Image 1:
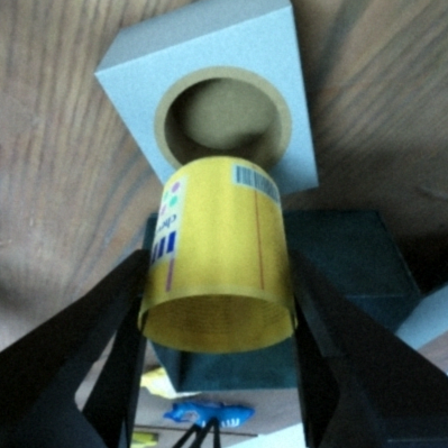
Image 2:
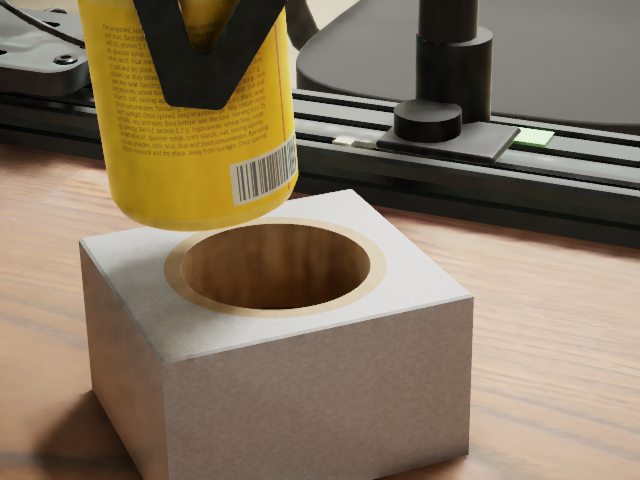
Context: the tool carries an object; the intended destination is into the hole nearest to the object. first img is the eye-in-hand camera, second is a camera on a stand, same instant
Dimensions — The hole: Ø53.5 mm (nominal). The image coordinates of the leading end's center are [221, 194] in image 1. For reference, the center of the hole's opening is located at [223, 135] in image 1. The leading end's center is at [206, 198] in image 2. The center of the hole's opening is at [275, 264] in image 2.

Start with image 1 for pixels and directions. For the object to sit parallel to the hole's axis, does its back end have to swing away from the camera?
No
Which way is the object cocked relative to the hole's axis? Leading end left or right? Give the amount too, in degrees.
1 deg right
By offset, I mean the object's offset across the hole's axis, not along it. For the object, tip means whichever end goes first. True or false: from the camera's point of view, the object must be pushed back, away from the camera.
False
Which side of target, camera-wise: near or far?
Far.
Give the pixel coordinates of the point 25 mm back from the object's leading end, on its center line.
[220, 238]
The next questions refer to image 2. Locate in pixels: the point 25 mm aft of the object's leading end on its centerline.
[195, 110]
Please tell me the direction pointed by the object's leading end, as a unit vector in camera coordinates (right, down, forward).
[0.08, 0.90, 0.42]
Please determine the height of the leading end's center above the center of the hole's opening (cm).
2.03
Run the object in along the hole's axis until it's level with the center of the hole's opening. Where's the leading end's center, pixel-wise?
[210, 265]
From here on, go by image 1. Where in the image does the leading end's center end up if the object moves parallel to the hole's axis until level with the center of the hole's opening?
[221, 167]
